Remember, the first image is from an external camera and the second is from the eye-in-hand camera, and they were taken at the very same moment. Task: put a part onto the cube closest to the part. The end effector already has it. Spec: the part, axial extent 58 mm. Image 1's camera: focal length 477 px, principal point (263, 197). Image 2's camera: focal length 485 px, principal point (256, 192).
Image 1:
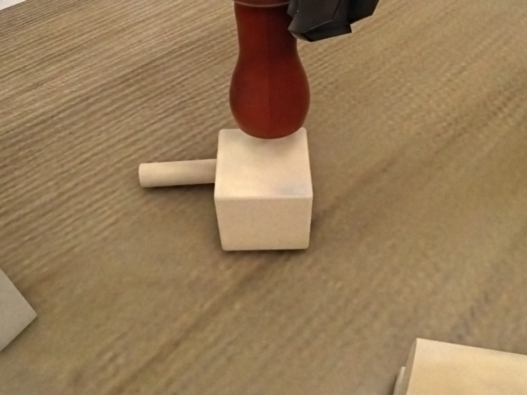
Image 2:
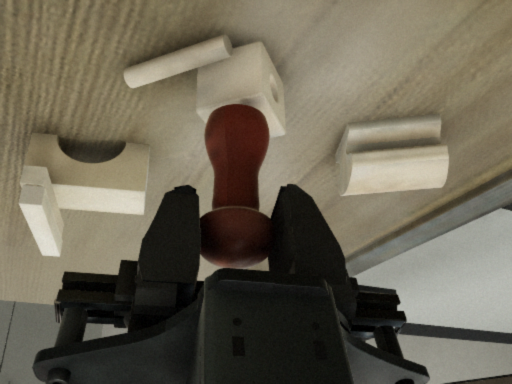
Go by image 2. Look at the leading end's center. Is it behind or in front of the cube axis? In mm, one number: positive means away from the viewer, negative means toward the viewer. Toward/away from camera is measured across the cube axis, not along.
-11.9

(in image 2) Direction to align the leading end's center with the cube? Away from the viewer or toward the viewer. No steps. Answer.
Away

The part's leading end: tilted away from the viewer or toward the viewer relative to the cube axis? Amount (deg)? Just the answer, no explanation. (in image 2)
0°

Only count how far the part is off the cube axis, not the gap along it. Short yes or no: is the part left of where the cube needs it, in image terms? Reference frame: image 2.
Yes

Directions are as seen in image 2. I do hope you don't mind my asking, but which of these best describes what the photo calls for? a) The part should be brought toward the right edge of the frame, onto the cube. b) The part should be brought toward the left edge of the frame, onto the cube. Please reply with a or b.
a

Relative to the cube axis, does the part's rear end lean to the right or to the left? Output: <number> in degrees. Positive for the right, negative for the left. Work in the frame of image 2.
-1
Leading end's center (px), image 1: (270, 116)
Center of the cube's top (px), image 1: (262, 157)
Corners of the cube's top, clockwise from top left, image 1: (218, 127), (306, 125), (313, 193), (213, 195)
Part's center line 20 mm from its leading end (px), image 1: (268, 60)
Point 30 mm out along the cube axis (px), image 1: (259, 74)
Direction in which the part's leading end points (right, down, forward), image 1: [0.04, 0.66, 0.75]
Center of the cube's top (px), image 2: (242, 124)
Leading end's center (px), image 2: (237, 120)
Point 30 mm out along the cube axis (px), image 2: (242, 189)
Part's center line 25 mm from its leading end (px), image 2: (236, 178)
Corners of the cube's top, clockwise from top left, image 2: (194, 112), (262, 95), (286, 136), (225, 149)
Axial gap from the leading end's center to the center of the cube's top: 6.6 mm
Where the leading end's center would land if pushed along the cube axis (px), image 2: (237, 107)
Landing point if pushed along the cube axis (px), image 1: (270, 132)

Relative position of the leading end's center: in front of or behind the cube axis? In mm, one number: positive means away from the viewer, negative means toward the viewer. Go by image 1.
+11.8

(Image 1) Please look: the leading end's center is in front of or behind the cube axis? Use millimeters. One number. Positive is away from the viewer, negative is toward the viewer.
+11.8
